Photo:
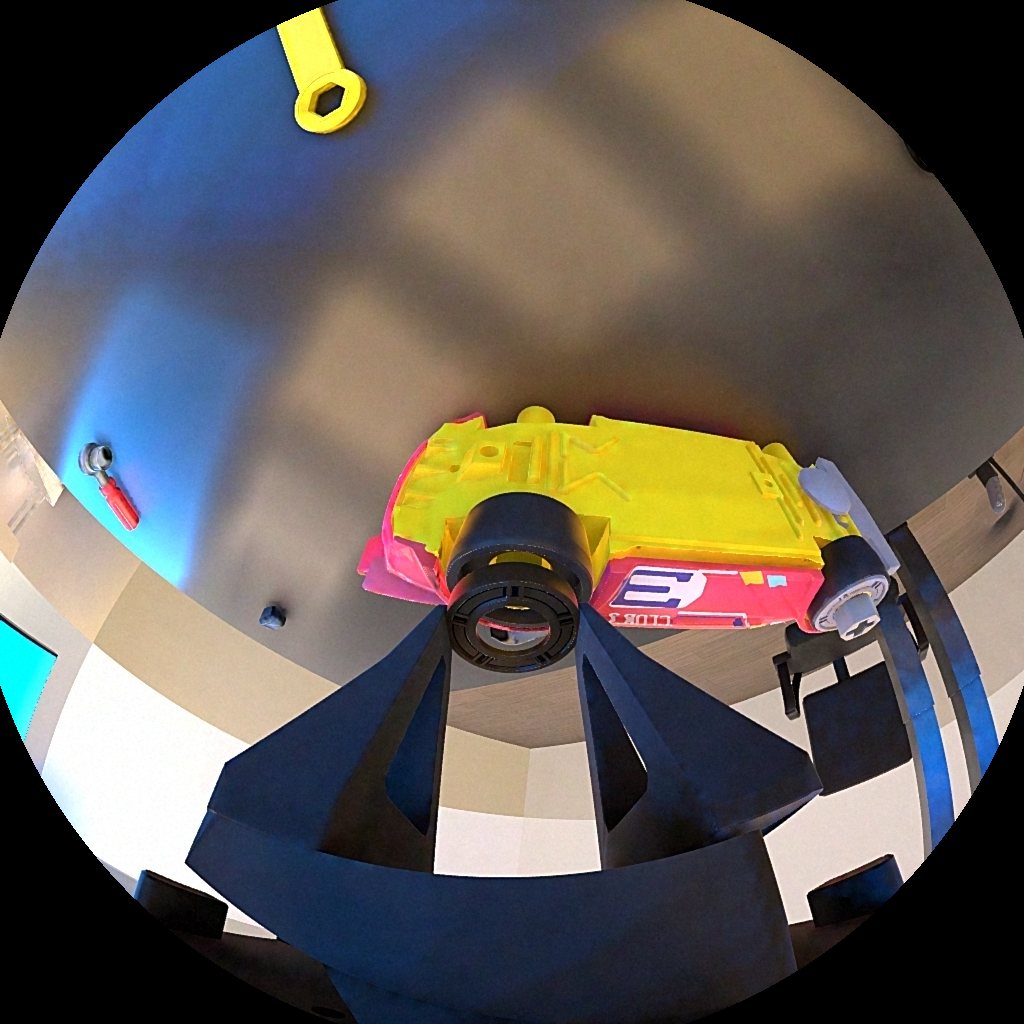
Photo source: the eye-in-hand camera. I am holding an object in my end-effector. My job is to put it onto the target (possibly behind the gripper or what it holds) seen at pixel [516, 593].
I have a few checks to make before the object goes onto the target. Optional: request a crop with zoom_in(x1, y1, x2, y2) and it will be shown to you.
zoom_in(400, 510, 610, 720)
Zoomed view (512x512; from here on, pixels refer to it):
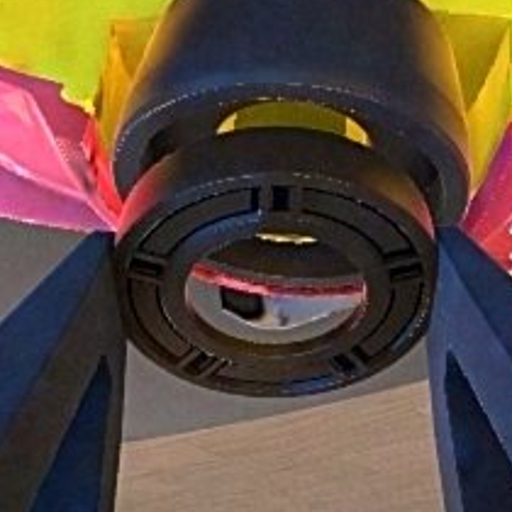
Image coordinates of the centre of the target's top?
(284, 202)
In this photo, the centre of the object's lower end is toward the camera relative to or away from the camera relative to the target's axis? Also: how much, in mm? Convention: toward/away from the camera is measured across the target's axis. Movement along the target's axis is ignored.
2.0 mm toward
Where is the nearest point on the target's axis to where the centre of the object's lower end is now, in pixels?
(278, 258)
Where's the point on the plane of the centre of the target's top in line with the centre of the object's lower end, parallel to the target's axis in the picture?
(281, 193)
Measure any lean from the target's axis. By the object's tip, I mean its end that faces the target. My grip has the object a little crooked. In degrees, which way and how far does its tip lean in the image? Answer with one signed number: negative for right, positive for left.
6°
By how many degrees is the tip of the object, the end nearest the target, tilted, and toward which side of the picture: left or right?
6° to the left
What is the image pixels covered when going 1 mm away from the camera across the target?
4.3
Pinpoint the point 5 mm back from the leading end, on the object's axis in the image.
(275, 278)
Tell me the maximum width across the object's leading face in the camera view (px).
315
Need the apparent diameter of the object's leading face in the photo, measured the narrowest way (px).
223
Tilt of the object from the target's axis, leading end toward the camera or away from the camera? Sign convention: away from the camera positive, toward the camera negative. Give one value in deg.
15
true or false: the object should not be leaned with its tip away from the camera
true
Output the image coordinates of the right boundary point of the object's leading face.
(429, 255)
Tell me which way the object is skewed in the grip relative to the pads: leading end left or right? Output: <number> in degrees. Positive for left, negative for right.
0
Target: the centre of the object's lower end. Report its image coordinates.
(274, 249)
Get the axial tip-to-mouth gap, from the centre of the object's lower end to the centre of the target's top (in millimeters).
8.4
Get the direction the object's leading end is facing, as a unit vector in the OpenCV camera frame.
[-0.01, -0.49, 0.87]
